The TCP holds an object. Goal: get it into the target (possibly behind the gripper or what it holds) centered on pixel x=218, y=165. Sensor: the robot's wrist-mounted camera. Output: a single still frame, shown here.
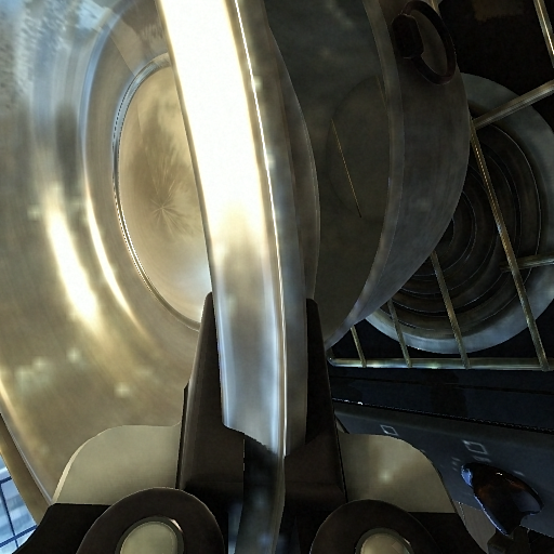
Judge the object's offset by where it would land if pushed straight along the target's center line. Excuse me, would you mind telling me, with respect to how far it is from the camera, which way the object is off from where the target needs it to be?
Too near the camera
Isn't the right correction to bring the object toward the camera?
No
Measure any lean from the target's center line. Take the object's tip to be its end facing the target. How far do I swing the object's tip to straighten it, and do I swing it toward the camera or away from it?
8°, toward the camera
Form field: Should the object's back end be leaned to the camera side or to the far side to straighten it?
The back end should be leaned 8° to the far side.
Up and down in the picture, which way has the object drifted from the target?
Down
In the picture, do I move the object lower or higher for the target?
Move it higher in the picture.
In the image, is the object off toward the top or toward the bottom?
Bottom
